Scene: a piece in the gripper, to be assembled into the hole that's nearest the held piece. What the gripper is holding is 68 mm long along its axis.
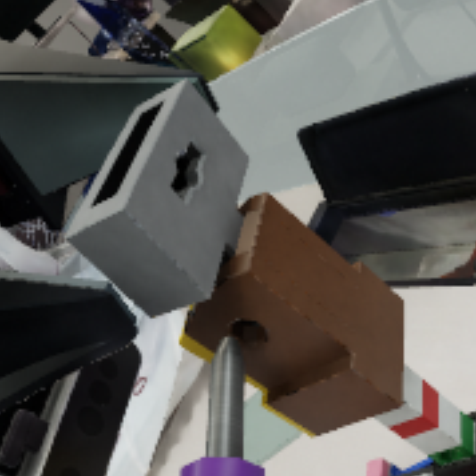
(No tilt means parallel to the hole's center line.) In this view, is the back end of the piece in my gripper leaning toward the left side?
No
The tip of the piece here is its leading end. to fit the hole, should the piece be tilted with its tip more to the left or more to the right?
right
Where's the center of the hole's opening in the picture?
[247, 332]
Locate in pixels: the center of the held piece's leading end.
[229, 340]
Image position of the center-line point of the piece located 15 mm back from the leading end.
[226, 402]
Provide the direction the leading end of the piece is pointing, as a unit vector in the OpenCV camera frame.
[-0.01, -0.78, 0.63]
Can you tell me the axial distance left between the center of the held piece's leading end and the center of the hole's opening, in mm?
2.6 mm
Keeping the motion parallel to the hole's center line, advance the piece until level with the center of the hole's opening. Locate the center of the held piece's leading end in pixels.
[231, 330]
